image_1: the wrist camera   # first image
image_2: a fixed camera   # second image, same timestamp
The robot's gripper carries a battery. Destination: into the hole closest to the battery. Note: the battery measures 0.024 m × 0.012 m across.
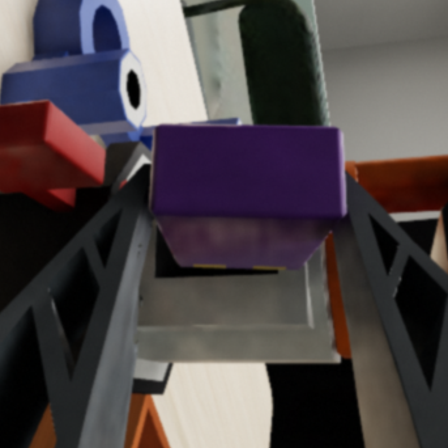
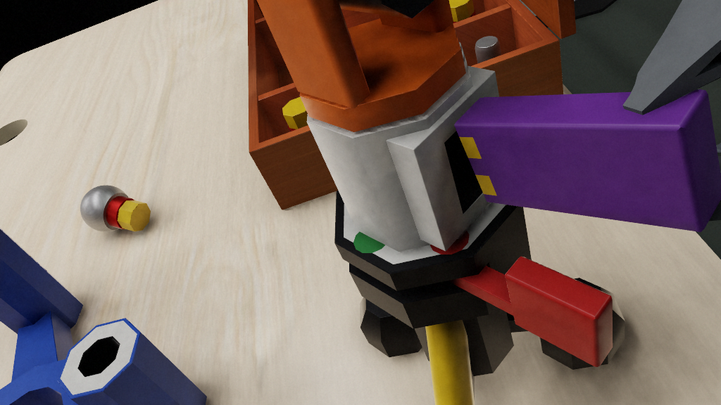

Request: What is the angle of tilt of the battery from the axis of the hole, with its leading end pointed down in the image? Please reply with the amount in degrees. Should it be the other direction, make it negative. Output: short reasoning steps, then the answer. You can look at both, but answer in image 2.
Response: Leading end at (482, 151)
30 mm back along its center line: (601, 157)
If it were straight, that would be at (601, 188)
The difference has a component of 28.6 px up in the image
At about 4.97 px/mm, that's 28.6 / 4.97 = 5.8 mm
Its tail end leans asin(5.8 / 30) = 11° that way, so its leading end points down in the image
Answer: 11
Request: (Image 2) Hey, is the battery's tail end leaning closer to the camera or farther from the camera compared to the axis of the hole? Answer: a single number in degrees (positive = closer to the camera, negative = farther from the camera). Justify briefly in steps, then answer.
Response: If it were straight, the battery would be seen about 59° from end-on
It's seen about 52° from end-on
Its tail end leans 59 - 52 = 7° closer to the camera, so its leading end points farther from the camera
Answer: 7
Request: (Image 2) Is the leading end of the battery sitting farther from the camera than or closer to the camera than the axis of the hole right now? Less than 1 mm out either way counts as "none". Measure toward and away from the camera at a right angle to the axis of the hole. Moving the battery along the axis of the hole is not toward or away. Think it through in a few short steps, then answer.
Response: Image 2: leading end at (482, 151), hole at (469, 164)
Image 1: leading end at (239, 237), hole at (214, 242)
Let g be the gap along the axis, d the offset away from image 2's camera, and s the offset downward in image 2
s ≈ -4.2 mm
In image 2 it looks 1.7 mm out along the axis: 0.85 g + 0.53 d + 0.01 s = 1.7
In image 1 it looks -3.9 mm across the axis (down is positive): 0.99 d - 0.12 s = -3.9
Solving: g = 4.8 mm, d = -4.4 mm
Answer: Closer
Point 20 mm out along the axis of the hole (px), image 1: (186, 217)
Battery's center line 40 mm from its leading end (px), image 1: (245, 186)
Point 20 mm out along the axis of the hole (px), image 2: (540, 188)
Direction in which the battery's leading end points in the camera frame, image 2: [-0.63, -0.12, 0.76]
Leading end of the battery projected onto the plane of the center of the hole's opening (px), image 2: (466, 146)
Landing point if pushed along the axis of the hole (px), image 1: (244, 242)
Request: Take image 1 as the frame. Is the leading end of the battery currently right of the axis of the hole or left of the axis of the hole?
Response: Right
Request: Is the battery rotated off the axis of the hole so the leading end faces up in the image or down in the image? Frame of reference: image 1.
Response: Up
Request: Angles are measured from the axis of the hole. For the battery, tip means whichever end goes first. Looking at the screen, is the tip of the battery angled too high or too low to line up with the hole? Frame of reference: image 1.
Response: Too high
